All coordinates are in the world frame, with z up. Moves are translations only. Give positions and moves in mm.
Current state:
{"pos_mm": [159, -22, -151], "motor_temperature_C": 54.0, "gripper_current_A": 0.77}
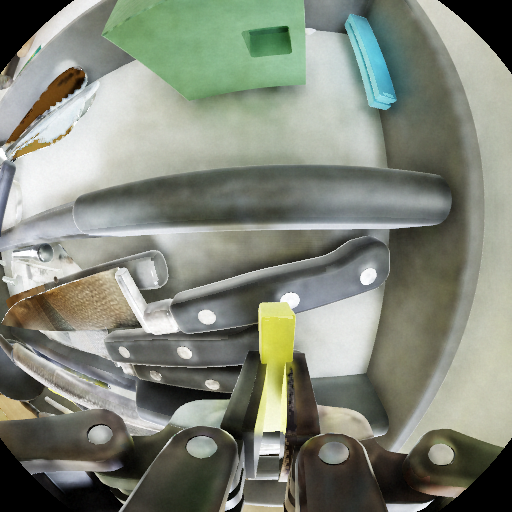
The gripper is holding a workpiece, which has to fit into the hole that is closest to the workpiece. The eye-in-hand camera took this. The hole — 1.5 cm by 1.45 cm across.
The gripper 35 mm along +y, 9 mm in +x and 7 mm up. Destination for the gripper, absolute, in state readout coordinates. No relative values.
[168, 13, -144]
